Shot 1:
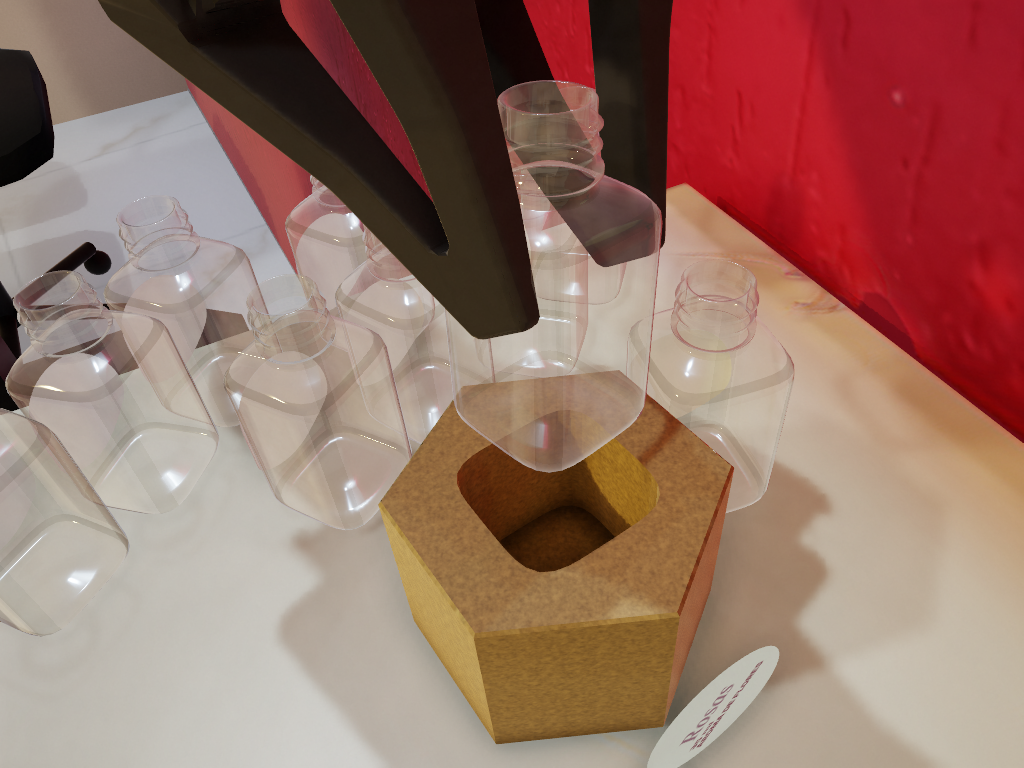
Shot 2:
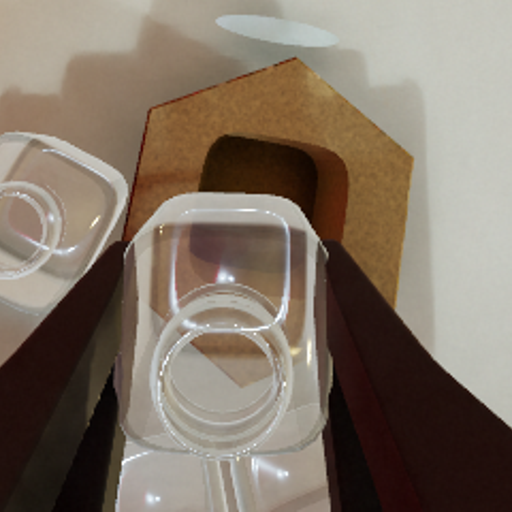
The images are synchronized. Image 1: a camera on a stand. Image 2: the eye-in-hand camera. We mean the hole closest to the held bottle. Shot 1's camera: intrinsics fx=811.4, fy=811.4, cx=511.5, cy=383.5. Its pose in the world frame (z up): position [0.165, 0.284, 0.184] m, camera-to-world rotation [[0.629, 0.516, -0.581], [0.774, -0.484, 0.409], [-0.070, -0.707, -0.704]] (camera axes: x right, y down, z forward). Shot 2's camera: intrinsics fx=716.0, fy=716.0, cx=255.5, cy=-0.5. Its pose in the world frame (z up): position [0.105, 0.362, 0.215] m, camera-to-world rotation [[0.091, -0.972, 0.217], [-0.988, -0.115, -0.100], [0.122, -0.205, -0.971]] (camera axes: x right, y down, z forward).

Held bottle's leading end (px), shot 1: [549, 413]
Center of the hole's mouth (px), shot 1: [556, 483]
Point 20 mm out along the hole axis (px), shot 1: [552, 407]
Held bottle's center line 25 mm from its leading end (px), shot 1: [548, 300]
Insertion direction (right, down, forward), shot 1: [0.07, 0.71, 0.70]
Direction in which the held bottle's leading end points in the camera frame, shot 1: [0.03, 0.78, 0.63]
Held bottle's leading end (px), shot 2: [229, 270]
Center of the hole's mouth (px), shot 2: [270, 214]
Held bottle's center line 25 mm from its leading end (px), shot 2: [226, 305]
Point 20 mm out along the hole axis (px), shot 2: [287, 224]
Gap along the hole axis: 4.6 mm
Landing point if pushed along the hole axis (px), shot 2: [227, 267]
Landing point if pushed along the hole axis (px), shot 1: [550, 430]
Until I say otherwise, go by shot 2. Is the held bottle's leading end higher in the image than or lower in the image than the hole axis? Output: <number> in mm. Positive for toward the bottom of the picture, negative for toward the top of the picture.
9.7
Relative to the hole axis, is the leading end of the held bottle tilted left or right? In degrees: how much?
6 degrees right
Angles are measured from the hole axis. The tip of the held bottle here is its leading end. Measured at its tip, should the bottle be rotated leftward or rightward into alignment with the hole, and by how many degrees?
Leftward, 6°
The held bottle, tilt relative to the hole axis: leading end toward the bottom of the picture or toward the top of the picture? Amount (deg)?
3 degrees up
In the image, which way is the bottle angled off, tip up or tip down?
Tip up
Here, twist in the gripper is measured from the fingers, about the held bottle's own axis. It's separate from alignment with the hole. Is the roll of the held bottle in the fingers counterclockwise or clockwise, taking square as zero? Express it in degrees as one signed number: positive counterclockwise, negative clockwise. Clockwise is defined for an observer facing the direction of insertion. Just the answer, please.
-1
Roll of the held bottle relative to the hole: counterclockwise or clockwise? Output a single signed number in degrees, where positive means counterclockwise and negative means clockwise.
9
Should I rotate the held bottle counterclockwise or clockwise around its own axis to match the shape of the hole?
Clockwise
